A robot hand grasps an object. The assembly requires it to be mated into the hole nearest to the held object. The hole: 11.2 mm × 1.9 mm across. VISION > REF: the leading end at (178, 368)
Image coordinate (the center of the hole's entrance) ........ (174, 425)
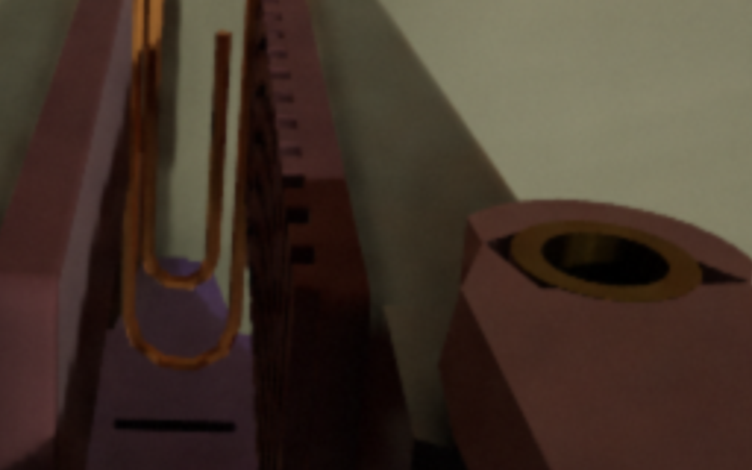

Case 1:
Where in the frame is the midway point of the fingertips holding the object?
(190, 84)

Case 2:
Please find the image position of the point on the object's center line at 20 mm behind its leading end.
(187, 156)

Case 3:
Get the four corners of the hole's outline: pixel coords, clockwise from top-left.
(111, 418), (237, 421), (238, 433), (110, 429)

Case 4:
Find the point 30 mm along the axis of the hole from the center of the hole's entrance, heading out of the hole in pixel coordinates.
(183, 103)

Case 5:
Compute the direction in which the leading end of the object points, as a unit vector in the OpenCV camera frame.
[-0.03, 0.91, 0.41]

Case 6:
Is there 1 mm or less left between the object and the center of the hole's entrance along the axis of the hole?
No

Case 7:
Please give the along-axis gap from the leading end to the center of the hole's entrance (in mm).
5.6

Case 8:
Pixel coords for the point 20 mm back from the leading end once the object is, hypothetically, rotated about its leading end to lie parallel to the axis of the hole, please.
(185, 153)

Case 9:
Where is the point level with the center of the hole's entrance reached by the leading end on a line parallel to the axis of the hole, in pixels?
(177, 424)

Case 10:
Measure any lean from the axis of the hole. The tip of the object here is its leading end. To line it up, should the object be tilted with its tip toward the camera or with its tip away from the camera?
Tilt it 2° with its tip toward the camera.

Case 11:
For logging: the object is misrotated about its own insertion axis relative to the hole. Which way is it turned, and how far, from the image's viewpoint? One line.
clockwise 6 degrees

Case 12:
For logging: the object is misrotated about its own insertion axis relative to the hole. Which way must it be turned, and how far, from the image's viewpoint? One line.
counterclockwise 6 degrees
